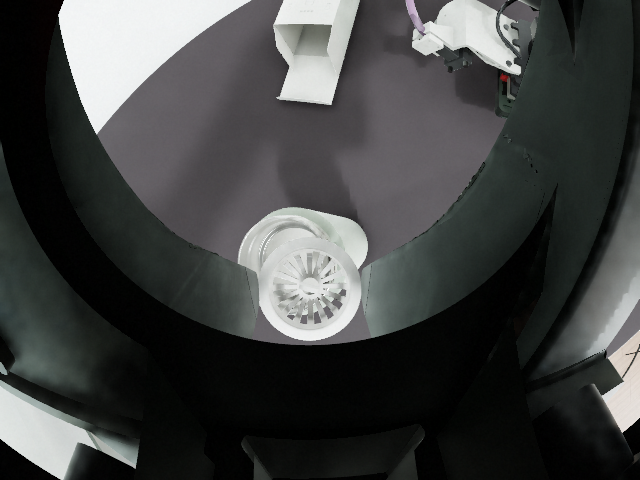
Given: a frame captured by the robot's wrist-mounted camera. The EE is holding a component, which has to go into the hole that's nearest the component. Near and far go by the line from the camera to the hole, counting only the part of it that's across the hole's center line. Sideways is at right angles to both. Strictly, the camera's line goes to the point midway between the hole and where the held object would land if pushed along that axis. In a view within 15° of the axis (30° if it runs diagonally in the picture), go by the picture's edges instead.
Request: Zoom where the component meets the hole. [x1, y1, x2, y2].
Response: [120, 150, 410, 440]
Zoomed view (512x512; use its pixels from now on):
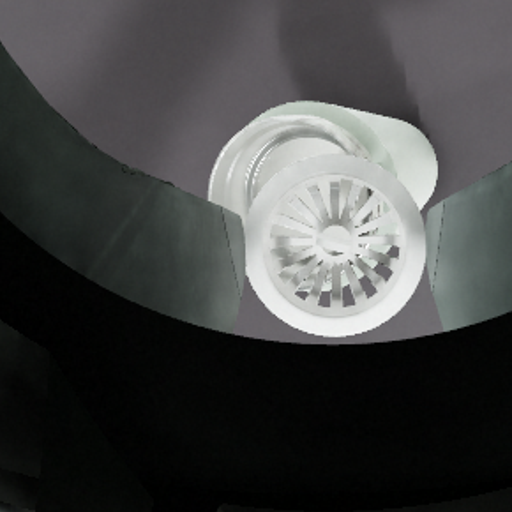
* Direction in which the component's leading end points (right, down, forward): [-0.01, 0.07, 1.00]
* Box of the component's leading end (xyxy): [277, 181, 394, 298]
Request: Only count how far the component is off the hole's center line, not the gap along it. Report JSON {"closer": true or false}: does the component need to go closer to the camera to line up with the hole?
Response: {"closer": false}
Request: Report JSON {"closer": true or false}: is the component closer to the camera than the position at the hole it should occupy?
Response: {"closer": true}
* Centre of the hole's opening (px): [284, 205]
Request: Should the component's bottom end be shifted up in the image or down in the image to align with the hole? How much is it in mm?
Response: Up, 15 mm
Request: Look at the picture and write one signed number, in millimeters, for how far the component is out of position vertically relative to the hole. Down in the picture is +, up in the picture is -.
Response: +15 mm
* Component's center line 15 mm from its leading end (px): [334, 245]
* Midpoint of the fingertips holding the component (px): [332, 205]
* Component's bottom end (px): [335, 240]
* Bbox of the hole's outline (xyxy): [210, 120, 367, 287]
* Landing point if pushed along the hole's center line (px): [342, 235]
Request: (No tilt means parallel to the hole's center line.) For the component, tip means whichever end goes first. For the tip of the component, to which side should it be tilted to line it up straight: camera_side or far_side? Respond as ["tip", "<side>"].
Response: ["tip", "camera_side"]
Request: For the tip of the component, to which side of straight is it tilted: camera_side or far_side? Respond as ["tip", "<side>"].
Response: ["tip", "far_side"]
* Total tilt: 16.0°
